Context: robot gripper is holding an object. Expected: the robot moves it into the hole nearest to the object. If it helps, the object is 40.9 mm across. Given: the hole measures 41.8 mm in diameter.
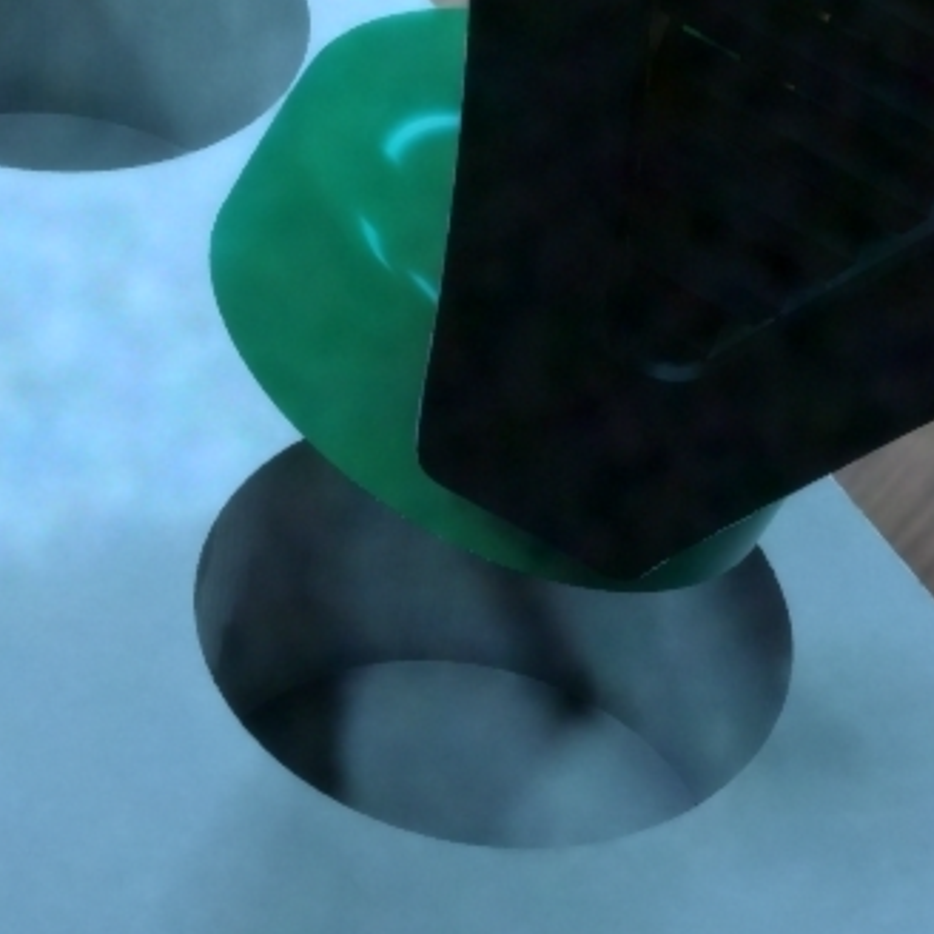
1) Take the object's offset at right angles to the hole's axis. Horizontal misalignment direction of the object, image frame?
left

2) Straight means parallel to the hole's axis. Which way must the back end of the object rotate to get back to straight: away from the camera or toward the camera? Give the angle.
Toward the camera, 8°

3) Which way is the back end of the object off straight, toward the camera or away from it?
Away from the camera, by 8°.

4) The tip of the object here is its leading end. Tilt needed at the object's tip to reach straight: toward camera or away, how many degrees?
Away, 8°

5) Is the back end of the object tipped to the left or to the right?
right

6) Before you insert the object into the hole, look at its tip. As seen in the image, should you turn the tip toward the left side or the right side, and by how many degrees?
The right side, 19 degrees
